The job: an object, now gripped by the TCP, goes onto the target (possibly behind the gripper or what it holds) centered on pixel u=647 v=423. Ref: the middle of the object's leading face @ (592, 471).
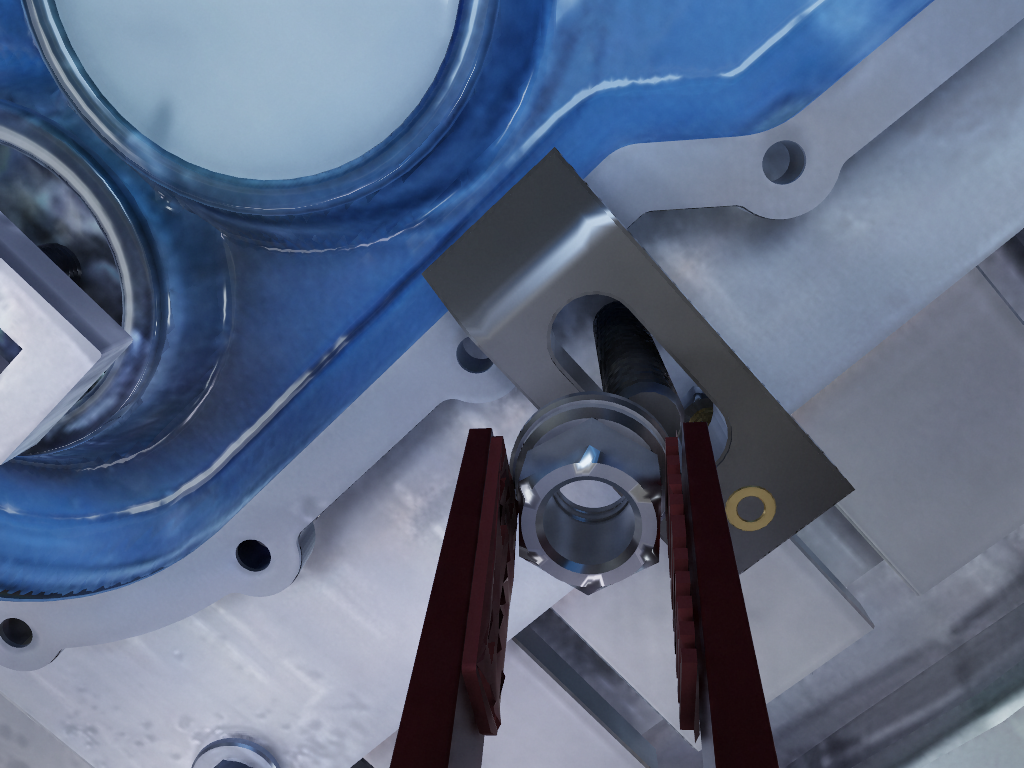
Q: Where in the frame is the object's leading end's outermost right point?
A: (676, 458)
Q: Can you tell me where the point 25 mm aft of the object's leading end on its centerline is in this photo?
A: (588, 526)
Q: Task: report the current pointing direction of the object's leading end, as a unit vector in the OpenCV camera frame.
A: [0.12, -0.26, 0.96]
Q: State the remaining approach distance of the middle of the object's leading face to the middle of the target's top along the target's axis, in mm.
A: 2.8 mm
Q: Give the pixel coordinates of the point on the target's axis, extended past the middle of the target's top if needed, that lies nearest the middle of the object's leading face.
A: (649, 427)
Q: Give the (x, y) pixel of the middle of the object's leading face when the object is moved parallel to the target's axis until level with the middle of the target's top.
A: (592, 465)
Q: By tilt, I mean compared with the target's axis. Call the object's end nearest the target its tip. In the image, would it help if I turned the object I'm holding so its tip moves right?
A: No
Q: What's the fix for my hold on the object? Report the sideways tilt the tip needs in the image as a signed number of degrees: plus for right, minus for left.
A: -3°
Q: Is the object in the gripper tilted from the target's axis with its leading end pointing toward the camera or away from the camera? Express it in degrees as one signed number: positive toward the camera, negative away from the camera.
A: -2
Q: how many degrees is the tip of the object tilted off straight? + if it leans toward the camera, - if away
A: -2°
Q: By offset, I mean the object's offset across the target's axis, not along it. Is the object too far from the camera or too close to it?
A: Too far from the camera, by 6.7 mm.
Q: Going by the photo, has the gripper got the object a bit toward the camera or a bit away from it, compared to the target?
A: A bit away from the camera, 6.7 mm.
